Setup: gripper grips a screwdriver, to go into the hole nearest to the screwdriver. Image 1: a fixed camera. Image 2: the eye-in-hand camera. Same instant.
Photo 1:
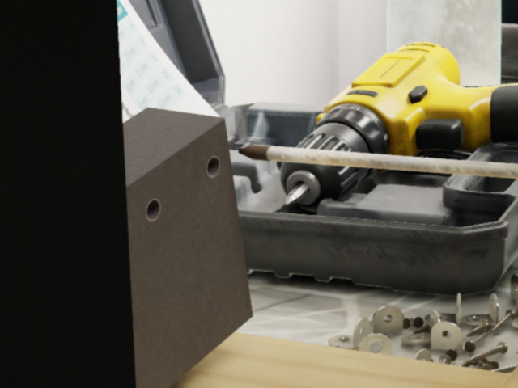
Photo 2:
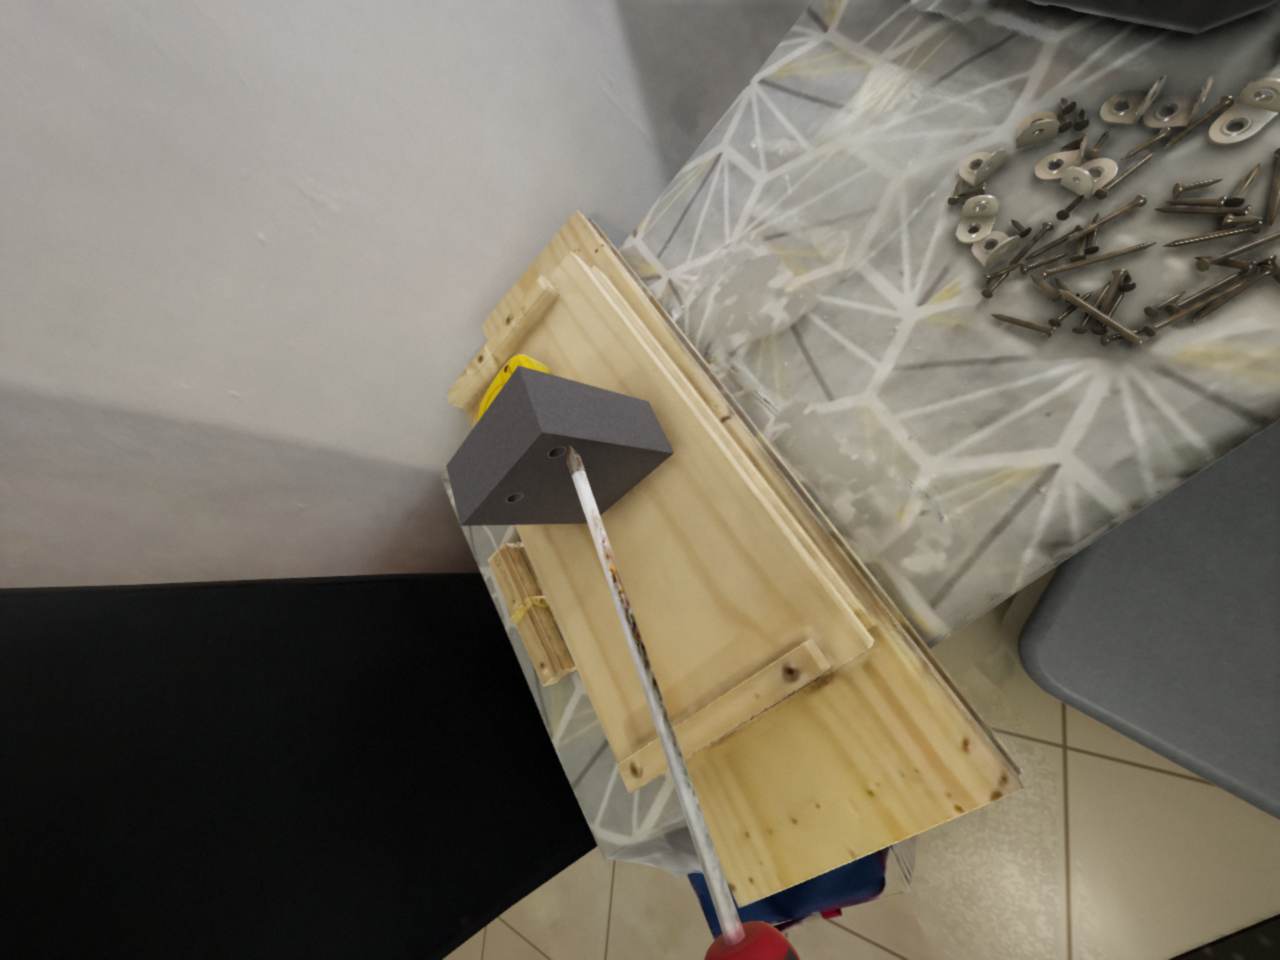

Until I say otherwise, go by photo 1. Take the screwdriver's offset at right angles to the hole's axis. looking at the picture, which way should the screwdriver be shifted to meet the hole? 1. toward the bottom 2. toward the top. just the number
1
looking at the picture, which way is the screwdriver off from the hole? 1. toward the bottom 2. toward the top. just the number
2
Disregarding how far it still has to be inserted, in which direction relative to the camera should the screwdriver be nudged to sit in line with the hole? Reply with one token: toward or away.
toward
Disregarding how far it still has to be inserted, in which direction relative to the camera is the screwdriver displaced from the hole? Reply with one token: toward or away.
away
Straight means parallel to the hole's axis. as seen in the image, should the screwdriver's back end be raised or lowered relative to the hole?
it should be lowered.
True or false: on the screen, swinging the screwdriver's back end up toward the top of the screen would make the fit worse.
True
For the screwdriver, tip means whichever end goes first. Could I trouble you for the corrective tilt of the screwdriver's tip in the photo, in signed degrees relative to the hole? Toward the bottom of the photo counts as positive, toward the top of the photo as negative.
-4°
